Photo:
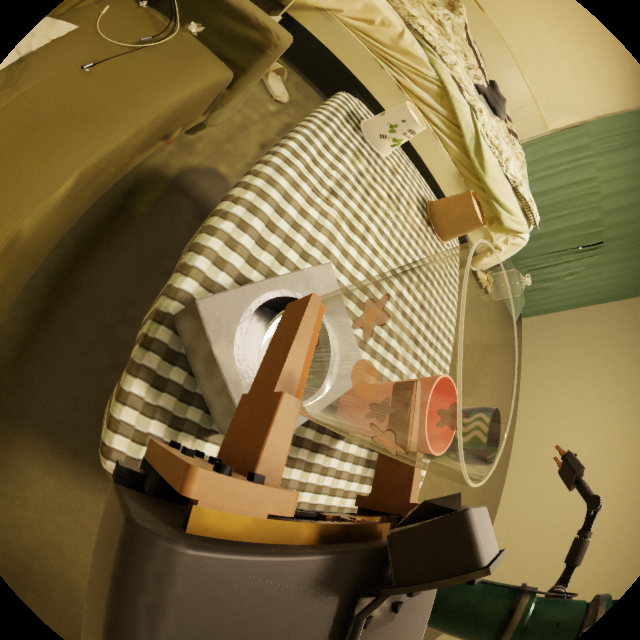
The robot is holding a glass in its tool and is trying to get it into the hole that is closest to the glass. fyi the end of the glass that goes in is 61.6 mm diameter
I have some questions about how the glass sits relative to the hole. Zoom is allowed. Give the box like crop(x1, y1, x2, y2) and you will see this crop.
crop(220, 140, 610, 530)
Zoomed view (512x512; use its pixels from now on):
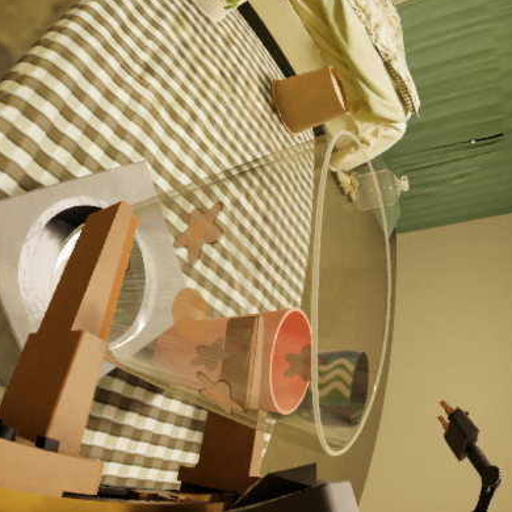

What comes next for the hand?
Swing the glass's rear end 4° up in the image, pivoting on its leading end. Move the glass 4.2 mm up in the image and 5.6 mm farther from the camera. Then slide it straight in.
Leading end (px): (107, 285)
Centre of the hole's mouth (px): (93, 276)
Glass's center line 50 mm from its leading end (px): (208, 291)
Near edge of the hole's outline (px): (27, 278)
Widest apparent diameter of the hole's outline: 143 px
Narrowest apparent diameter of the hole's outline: 118 px
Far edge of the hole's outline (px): (145, 273)
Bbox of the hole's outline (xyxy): [27, 205, 145, 347]
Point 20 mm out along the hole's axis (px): (122, 274)
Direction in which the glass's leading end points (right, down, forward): [-0.66, 0.06, 0.75]
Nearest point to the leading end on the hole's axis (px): (117, 274)
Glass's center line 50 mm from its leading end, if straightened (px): (209, 280)
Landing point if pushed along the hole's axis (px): (83, 286)
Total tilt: 4°
